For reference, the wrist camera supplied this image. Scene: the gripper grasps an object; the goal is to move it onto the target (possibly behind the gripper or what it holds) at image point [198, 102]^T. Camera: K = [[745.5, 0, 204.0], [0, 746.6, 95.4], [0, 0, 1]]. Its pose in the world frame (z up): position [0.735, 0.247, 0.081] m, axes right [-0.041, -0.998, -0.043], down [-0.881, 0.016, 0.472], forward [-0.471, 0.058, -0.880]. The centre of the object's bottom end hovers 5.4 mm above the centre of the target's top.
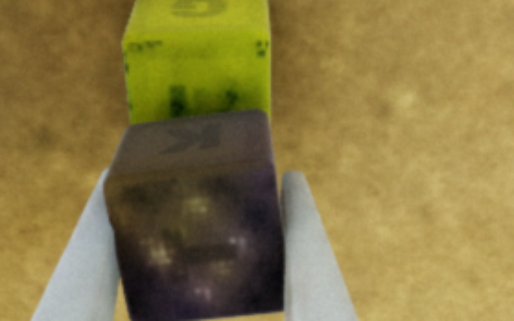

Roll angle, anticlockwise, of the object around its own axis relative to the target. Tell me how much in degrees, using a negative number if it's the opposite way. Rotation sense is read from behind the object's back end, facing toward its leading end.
+6.4

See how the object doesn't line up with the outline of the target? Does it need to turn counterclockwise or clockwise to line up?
clockwise

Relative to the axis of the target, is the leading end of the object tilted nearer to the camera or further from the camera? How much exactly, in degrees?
10.3 degrees further

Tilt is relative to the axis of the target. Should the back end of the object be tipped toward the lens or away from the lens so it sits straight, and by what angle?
Away from the lens, 10.3°

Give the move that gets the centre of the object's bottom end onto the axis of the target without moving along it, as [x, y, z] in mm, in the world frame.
[19.6, 1.2, 0.0]

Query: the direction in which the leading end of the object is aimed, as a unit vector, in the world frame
[-0.18, 0.01, -0.98]

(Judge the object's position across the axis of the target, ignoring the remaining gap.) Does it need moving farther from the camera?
No.

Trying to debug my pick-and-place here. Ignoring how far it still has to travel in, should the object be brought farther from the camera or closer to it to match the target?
Closer
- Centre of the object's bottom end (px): (205, 179)
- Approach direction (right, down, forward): [0.04, -0.47, 0.88]
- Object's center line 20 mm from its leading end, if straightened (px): (201, 228)
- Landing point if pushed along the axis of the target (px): (206, 167)
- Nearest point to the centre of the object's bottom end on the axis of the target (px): (197, 113)
